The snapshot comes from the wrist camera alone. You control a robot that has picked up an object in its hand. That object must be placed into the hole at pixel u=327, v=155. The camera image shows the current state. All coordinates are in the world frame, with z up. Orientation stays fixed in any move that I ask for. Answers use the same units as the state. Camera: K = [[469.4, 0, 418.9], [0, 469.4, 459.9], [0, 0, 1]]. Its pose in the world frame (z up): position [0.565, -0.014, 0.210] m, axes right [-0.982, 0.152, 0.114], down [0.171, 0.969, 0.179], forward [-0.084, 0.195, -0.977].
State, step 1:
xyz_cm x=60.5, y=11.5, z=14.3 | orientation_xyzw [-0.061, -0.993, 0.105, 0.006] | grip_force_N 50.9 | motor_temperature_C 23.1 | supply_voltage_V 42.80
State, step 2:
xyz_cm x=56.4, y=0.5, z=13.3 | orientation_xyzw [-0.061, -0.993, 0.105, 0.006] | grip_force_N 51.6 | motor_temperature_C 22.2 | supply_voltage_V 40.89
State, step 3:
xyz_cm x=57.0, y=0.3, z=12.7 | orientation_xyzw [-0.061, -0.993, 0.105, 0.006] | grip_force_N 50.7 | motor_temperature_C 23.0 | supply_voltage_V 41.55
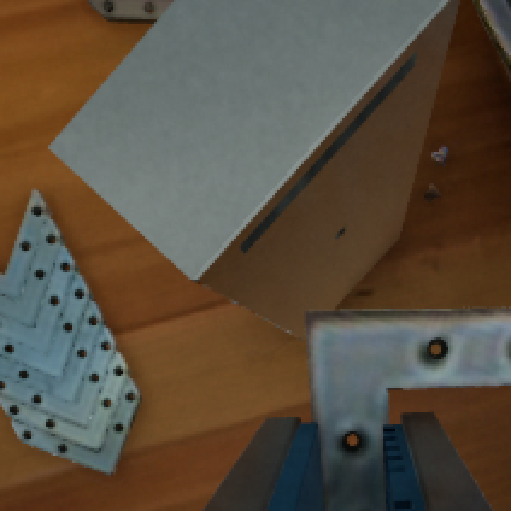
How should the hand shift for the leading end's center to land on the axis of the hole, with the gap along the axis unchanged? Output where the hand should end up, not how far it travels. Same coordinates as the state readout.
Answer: x=55.4, y=-0.9, z=12.5

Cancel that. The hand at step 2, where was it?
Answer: x=56.4, y=0.5, z=13.3
